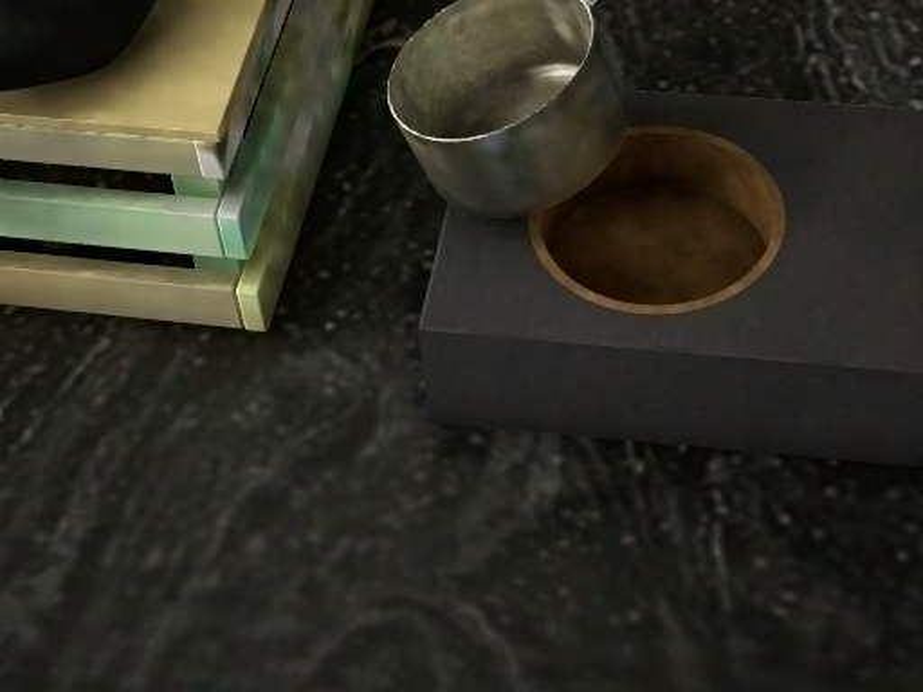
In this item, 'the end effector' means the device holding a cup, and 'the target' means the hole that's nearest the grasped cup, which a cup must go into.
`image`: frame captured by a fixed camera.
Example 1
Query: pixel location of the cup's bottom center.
[533, 144]
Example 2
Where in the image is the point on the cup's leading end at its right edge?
[631, 116]
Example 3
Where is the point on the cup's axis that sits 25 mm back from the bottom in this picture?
[486, 54]
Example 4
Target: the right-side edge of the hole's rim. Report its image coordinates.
[773, 211]
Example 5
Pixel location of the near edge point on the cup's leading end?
[533, 218]
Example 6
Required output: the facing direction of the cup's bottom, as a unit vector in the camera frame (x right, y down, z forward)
[0.38, 0.61, 0.69]
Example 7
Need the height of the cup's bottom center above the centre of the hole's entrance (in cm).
0.86 cm
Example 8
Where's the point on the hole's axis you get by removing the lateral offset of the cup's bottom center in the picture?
[656, 185]
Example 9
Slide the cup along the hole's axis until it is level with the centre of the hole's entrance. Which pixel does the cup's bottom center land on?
[535, 174]
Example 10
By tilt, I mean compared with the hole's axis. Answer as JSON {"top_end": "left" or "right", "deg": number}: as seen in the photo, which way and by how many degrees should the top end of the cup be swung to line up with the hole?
{"top_end": "right", "deg": 18}
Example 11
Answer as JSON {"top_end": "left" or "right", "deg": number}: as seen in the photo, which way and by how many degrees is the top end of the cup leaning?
{"top_end": "left", "deg": 18}
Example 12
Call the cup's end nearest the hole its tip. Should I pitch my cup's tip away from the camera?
Yes.
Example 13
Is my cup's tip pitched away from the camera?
No.
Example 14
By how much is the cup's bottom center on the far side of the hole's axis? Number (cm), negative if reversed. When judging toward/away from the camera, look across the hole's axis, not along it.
1.25
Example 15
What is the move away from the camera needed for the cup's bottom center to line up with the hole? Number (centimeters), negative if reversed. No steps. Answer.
-1.25
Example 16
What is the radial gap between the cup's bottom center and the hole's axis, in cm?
2.66 cm
